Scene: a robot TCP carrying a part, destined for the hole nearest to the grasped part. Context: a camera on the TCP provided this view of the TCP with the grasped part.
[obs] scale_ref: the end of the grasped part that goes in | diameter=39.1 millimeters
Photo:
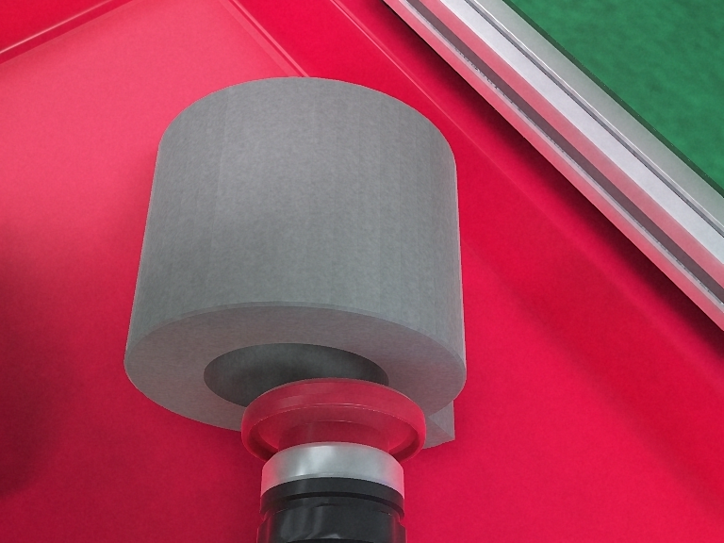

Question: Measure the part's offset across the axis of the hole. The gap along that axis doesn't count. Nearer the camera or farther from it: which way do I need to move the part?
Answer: Farther from it.
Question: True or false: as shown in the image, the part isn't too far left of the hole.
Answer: True
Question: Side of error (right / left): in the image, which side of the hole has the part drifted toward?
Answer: Right
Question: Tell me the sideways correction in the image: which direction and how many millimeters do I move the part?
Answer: Left, 8.5 mm
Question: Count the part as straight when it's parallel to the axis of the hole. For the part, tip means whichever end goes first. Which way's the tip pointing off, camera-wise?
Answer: Away from the camera.
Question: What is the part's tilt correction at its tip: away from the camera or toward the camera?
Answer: The tip needs 3° toward the camera.
